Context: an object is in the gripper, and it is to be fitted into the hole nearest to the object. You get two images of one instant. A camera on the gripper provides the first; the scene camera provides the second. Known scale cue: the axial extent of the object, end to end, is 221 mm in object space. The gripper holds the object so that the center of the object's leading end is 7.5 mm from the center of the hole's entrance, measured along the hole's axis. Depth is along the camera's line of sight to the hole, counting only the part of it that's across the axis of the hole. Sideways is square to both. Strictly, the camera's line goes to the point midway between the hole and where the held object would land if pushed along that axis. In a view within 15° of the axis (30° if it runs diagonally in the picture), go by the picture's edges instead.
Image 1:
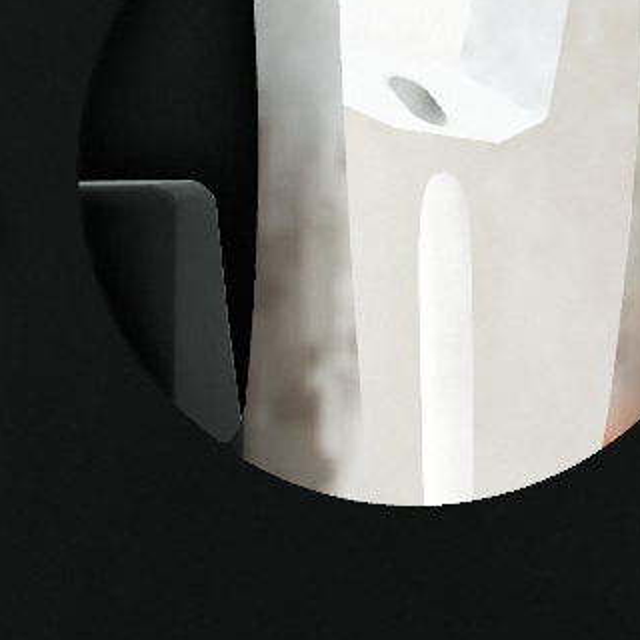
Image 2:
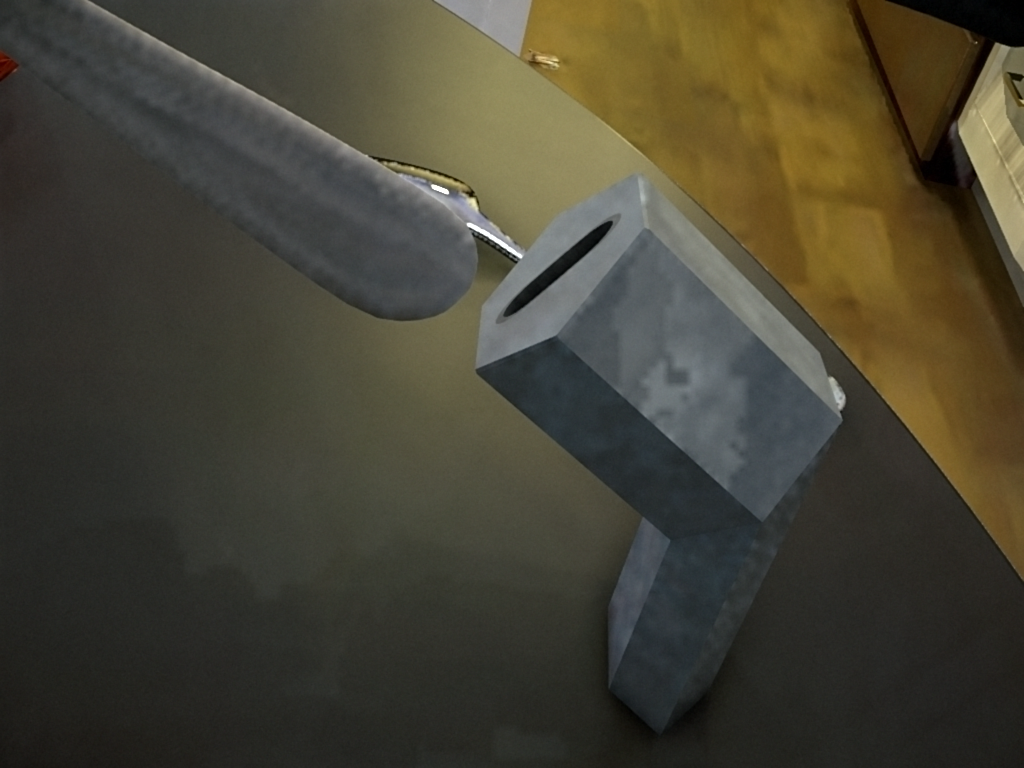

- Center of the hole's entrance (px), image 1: (420,103)
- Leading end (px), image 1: (446,174)
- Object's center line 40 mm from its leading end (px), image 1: (449,445)
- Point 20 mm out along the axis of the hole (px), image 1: (388,236)
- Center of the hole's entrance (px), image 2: (556,269)
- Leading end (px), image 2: (460,297)
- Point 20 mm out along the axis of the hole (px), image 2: (457,177)
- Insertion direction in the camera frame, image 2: [0.70, 0.61, 0.36]
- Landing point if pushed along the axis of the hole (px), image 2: (496,329)
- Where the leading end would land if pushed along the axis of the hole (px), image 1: (456,130)
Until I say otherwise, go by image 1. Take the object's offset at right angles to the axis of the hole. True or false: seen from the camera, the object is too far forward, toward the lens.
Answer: False
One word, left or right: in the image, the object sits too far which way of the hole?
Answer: right
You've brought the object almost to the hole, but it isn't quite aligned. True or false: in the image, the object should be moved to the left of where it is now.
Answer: True
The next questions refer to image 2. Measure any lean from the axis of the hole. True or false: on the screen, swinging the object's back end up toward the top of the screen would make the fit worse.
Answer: False
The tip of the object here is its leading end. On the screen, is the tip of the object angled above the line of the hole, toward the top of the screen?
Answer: Yes
